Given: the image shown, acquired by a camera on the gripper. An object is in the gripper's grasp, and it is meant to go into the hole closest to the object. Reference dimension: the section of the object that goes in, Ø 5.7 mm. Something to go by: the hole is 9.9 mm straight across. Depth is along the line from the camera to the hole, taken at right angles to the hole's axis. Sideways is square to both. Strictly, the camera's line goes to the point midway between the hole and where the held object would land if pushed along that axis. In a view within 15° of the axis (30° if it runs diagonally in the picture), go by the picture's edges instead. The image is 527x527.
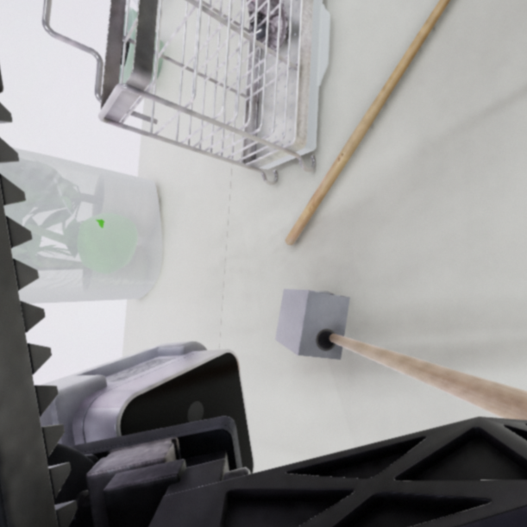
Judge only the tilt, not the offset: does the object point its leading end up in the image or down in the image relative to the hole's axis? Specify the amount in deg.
0°
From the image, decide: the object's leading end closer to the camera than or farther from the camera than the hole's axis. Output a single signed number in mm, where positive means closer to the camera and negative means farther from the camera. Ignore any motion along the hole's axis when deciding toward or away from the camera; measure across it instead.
-1.9
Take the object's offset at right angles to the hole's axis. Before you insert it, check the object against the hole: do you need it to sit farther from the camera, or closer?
Closer
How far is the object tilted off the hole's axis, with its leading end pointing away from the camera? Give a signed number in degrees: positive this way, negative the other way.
0
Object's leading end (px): (333, 337)
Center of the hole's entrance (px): (326, 339)
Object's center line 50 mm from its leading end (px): (377, 354)
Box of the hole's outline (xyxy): [317, 330, 334, 348]
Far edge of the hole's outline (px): (333, 342)
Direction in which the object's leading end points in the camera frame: [-0.34, 0.05, 0.94]
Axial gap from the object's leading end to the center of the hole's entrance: 3.5 mm
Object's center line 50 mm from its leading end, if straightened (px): (378, 355)
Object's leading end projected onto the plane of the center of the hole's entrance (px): (330, 336)
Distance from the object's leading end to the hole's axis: 3.0 mm
